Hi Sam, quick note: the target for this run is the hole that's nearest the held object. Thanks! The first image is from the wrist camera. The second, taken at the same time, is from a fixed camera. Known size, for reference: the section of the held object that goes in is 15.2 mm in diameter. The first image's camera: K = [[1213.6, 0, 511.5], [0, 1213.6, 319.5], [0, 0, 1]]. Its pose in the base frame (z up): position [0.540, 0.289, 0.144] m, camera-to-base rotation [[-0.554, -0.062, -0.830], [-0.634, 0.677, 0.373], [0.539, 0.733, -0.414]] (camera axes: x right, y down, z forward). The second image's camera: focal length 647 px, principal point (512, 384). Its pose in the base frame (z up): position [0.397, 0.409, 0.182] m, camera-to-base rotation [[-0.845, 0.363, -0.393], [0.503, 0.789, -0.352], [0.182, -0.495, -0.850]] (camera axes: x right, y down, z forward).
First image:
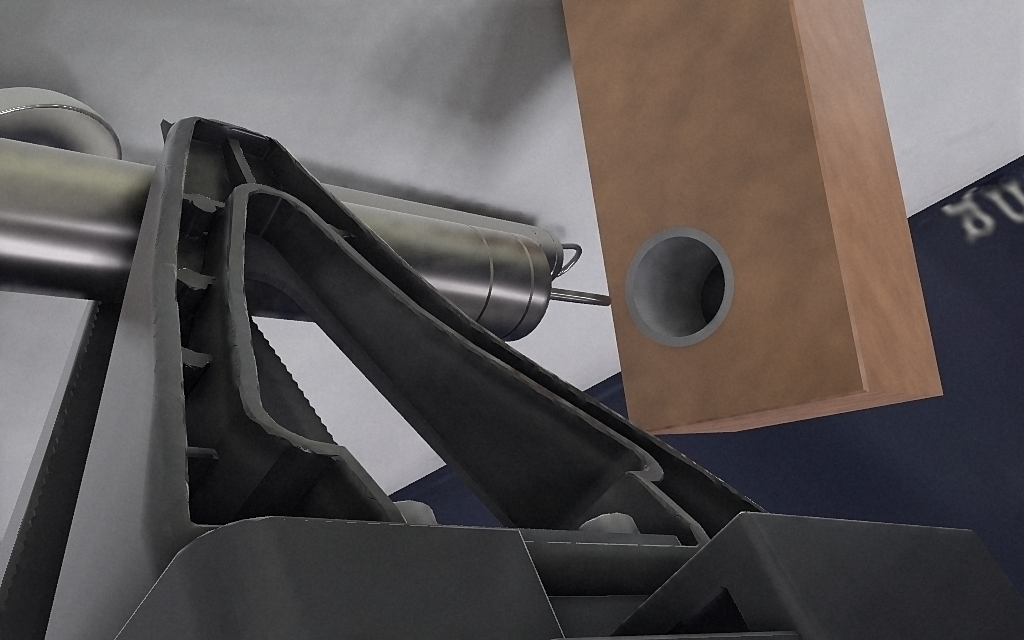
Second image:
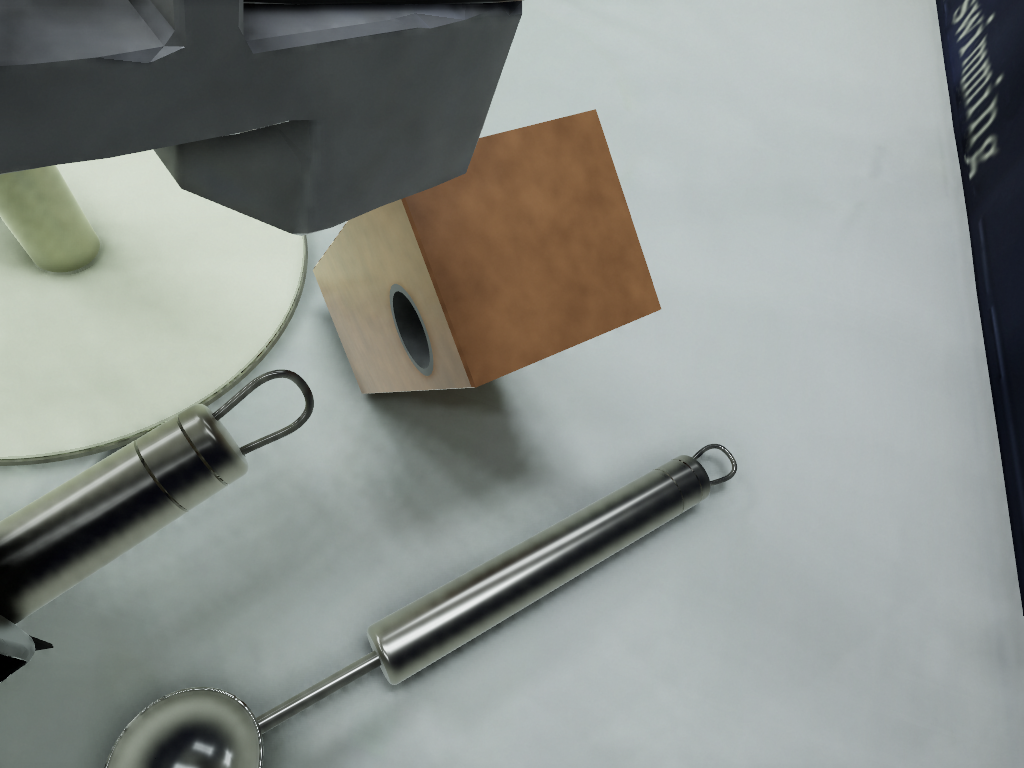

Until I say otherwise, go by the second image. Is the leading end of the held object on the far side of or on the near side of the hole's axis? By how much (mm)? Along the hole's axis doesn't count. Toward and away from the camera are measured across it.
near side, 3 mm
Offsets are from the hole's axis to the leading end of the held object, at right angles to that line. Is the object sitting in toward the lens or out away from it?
in
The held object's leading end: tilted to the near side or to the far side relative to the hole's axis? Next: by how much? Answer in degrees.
near side, 4 degrees
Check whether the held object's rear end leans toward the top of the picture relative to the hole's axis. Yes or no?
no
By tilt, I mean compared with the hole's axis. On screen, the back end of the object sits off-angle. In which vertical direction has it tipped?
Down
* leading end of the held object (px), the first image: (596, 300)
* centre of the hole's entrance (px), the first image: (678, 286)
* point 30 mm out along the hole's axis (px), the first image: (587, 269)
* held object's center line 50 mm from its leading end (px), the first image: (321, 259)
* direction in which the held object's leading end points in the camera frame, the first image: [0.72, 0.09, 0.69]
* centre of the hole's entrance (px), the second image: (410, 330)
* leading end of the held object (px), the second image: (307, 385)
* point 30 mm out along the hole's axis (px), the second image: (265, 383)
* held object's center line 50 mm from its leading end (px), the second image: (41, 551)
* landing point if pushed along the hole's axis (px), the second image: (420, 342)
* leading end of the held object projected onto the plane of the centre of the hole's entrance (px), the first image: (665, 310)
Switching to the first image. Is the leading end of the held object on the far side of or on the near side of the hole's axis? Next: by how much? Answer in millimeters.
far side, 1 mm
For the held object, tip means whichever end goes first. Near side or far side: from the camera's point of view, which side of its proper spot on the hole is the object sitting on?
Far side
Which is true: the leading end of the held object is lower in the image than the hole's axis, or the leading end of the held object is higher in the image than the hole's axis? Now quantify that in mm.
lower, 4 mm
